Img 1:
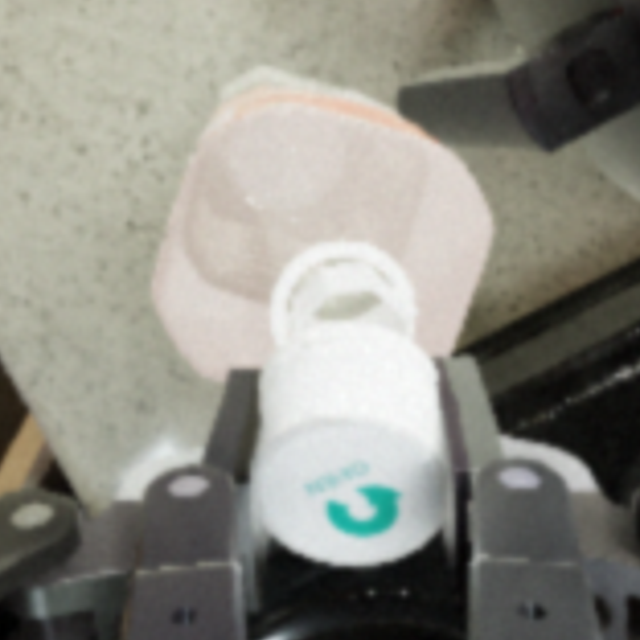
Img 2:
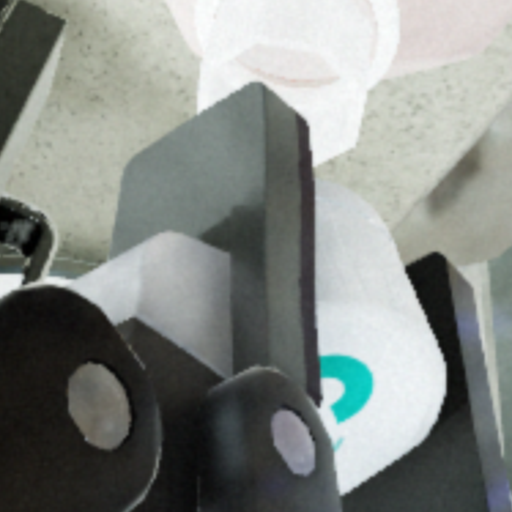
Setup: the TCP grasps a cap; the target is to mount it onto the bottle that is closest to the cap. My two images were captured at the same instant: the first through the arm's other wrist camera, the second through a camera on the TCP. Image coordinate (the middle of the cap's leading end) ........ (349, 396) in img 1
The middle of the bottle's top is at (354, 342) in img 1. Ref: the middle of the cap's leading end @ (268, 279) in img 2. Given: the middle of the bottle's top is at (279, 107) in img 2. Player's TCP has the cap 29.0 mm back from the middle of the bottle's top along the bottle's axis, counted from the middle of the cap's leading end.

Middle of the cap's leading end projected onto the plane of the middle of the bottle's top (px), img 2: (291, 128)
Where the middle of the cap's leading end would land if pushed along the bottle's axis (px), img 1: (334, 340)
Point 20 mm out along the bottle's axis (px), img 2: (261, 205)

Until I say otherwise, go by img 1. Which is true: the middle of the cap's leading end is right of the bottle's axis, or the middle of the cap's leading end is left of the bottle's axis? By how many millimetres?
3.7 mm left

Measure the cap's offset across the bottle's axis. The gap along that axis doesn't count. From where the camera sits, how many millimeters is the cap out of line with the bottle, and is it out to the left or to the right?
3.7 mm, to the left

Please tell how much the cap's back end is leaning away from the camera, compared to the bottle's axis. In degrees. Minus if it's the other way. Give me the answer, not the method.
16

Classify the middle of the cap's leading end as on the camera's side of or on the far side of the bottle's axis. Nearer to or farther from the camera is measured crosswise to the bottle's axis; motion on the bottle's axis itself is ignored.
Camera's side

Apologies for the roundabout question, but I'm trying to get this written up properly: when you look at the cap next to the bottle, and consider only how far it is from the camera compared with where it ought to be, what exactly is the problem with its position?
It's too close to the camera
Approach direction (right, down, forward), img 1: [-0.04, -0.07, 1.00]
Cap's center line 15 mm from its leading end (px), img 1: (352, 461)
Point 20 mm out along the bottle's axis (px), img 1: (367, 379)
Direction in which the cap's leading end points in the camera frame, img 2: [-0.17, -0.52, 0.83]

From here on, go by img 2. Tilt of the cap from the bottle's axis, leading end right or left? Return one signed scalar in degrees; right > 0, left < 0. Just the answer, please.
-16
